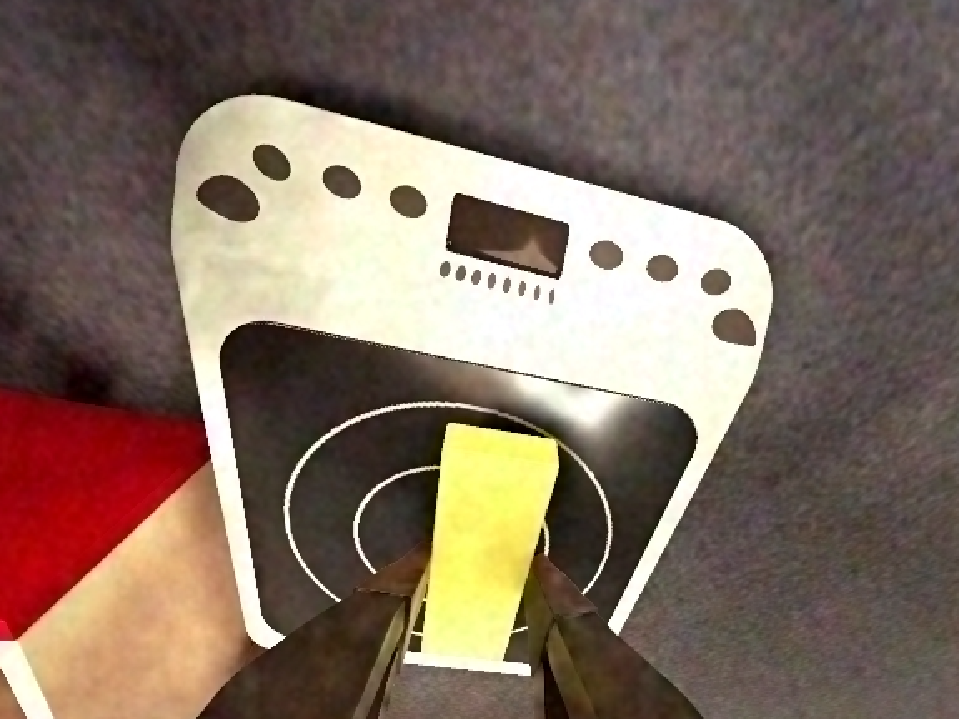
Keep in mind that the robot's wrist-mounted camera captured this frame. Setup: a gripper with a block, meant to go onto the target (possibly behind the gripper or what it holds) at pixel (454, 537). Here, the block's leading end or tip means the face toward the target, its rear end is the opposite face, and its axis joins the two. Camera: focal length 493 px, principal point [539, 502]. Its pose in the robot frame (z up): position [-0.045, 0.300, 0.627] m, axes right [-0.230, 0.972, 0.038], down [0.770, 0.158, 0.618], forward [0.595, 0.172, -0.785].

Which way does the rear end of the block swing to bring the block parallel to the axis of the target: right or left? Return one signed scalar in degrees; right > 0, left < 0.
-0.2
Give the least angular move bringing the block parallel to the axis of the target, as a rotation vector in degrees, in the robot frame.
[0, -2, 0]
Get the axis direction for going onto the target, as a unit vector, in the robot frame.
[0.00, 0.00, -1.00]
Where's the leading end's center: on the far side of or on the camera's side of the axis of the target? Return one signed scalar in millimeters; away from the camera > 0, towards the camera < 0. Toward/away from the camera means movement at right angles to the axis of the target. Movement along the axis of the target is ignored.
-11.5
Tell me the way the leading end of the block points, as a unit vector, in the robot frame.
[-0.03, -0.01, -1.00]
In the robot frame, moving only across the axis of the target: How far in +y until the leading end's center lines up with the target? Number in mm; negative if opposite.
-7.5
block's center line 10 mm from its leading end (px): [479, 572]
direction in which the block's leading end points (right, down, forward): [-0.04, -0.64, 0.77]
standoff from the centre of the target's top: 14.9 mm
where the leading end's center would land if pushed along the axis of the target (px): [483, 513]
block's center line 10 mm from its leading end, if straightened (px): [479, 571]
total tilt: 1.6°
